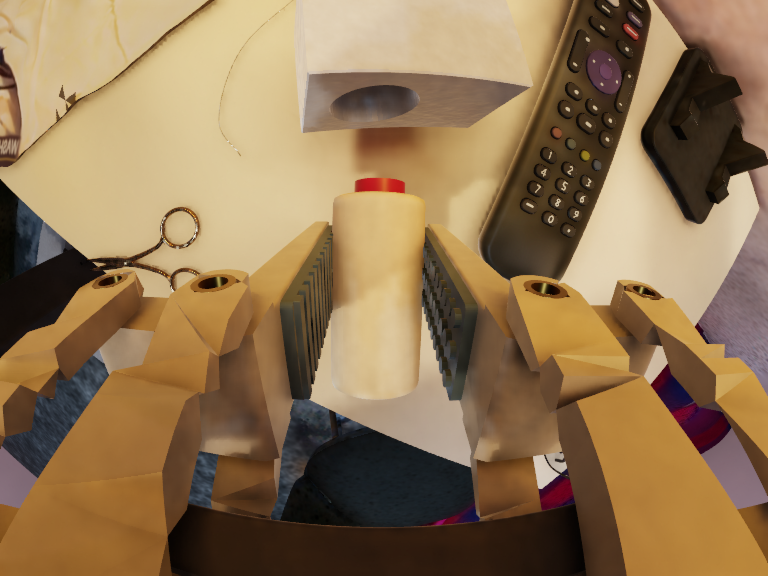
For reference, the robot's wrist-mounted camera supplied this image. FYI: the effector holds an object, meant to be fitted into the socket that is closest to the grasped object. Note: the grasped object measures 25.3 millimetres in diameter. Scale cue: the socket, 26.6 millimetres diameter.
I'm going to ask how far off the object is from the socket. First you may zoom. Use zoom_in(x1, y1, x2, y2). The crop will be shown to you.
zoom_in(180, 10, 620, 450)
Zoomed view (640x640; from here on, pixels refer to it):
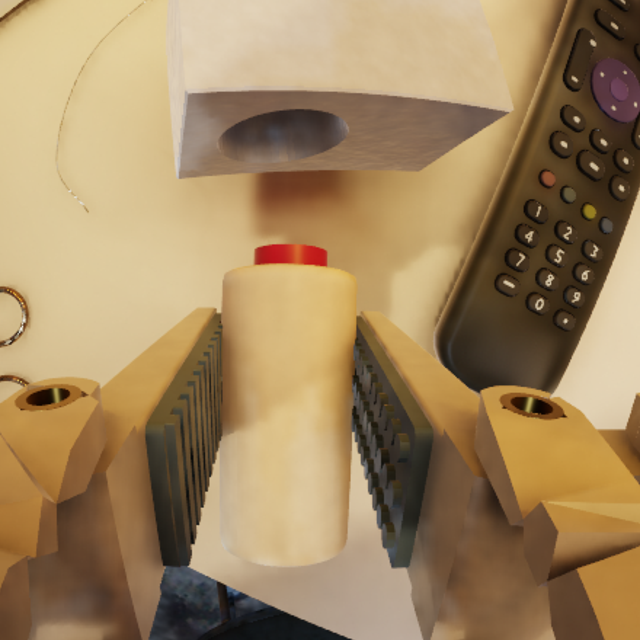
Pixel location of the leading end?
[290, 251]
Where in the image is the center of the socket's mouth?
[283, 139]
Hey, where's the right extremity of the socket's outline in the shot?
[348, 131]
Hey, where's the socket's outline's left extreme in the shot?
[218, 149]
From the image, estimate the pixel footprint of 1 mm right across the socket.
5.0
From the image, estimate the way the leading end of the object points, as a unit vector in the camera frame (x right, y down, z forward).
[0.03, -0.99, -0.10]
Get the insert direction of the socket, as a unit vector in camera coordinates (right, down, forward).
[-0.13, -0.98, -0.12]
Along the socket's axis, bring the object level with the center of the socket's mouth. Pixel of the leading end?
[274, 136]
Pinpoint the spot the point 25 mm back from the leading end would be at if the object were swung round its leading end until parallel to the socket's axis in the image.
[308, 381]
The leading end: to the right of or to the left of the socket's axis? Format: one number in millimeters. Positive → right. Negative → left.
-1.7
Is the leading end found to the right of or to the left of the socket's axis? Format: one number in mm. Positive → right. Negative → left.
-1.7
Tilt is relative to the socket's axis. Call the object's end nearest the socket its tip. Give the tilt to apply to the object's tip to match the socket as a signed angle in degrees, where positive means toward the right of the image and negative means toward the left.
-9°
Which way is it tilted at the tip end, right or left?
right
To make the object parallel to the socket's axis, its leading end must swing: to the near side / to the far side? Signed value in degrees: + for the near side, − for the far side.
1
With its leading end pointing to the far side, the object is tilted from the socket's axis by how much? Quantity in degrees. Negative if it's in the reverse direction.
1
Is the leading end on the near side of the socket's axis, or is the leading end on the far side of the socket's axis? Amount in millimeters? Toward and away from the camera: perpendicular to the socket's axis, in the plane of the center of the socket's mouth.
2.1 mm to the near side
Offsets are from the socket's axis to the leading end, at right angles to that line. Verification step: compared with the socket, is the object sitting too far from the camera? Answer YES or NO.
NO
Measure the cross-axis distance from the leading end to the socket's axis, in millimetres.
2.7
